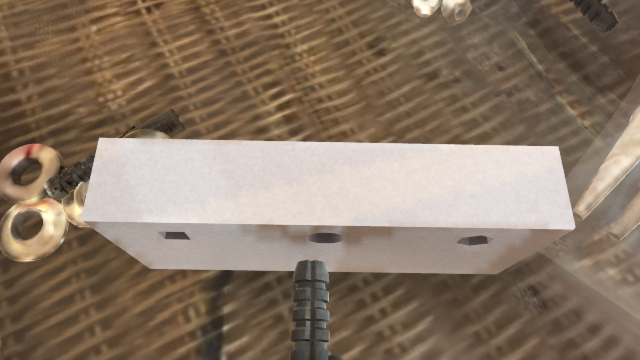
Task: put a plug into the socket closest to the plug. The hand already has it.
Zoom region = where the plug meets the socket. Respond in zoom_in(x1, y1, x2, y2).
zoom_in(210, 130, 440, 360)
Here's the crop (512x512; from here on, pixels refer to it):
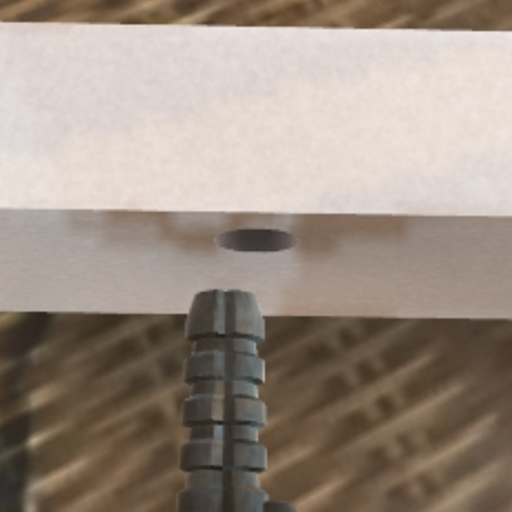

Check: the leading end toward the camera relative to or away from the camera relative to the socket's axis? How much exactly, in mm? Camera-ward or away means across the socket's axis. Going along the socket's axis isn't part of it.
toward, 2.9 mm

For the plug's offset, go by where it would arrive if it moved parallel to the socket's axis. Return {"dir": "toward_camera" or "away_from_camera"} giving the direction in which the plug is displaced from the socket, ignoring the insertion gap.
{"dir": "toward_camera"}

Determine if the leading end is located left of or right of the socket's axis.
left

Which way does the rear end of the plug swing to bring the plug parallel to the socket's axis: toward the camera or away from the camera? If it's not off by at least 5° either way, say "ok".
ok
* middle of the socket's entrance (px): (256, 241)
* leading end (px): (225, 294)
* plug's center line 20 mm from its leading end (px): (222, 479)
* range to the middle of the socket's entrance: 12.6 cm
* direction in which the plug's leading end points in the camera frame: [0.01, -0.91, 0.41]
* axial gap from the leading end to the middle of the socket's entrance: 7.2 mm
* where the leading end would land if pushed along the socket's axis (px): (226, 233)
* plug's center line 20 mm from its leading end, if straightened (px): (221, 479)
